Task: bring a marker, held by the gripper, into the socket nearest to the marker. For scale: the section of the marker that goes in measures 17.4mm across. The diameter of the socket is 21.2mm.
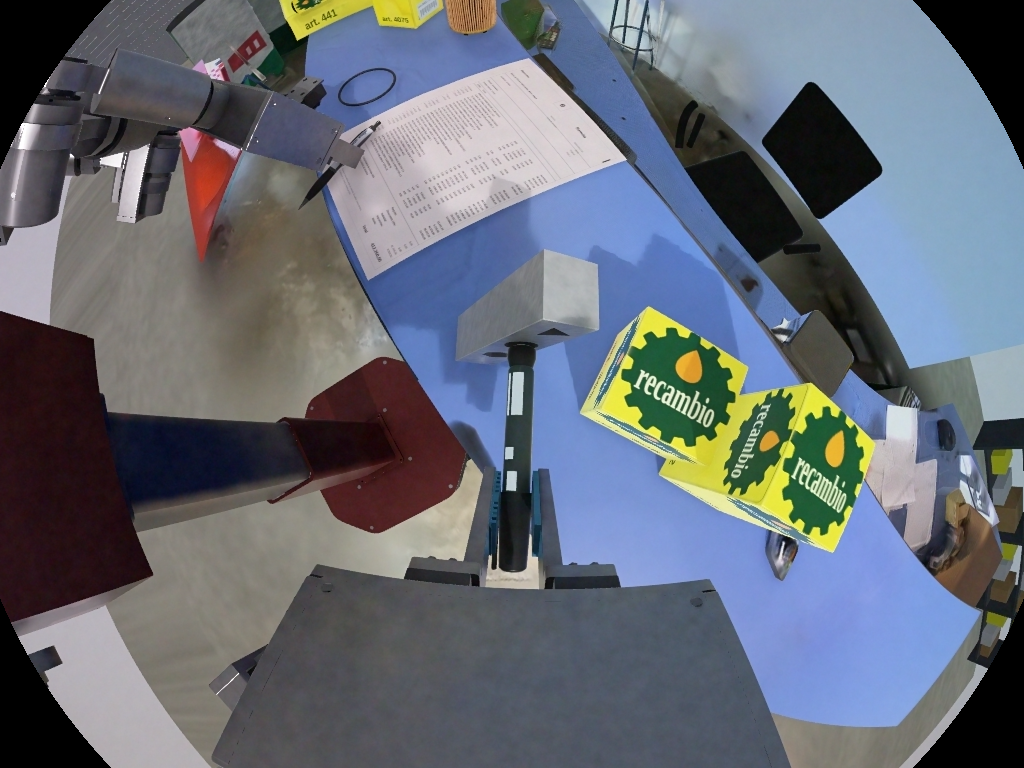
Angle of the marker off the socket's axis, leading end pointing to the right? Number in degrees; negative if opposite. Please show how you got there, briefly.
Leading end at [522, 347]
50 mm back along its center line: [518, 428]
If it were straight, that would be at [519, 429]
The difference has a component of 0.5 px to the left
At about 1.69 px/mm, that's 0.5 / 1.69 = 0.3 mm
Its back end leans asin(0.3 / 50) = 0° that way
Answer: 0
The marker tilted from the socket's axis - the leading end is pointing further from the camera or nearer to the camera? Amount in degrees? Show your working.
If it were straight, the marker would be seen about 78° from end-on
It's seen about 68° from end-on
Its back end leans 78 - 68 = 10° nearer to the camera, so its leading end points further from the camera
Answer: 10° further
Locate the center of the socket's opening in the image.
[521, 345]
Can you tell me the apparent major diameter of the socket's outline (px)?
34
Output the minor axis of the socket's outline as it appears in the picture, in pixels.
7
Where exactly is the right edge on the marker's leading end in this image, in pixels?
[535, 348]
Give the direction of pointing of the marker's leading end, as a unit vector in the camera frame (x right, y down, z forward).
[0.04, -0.96, 0.28]
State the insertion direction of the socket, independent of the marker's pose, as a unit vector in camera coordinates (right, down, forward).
[0.04, -0.99, 0.11]
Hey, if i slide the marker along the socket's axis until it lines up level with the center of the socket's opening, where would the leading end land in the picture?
[522, 345]
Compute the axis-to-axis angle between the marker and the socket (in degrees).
10
